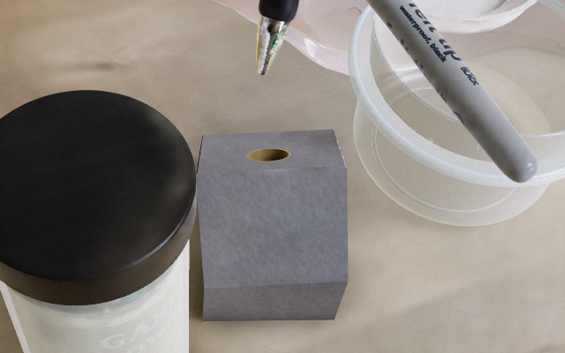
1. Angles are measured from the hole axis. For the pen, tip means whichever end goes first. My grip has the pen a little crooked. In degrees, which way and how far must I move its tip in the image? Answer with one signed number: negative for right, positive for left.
-16°
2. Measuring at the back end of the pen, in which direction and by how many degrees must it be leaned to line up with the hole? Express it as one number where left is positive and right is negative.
+16°
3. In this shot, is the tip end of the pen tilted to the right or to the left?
It's tilted to the left.
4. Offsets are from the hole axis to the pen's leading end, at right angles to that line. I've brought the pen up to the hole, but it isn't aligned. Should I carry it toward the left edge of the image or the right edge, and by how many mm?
The right edge, 1.3 mm
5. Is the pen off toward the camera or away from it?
away
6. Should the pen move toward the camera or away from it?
toward
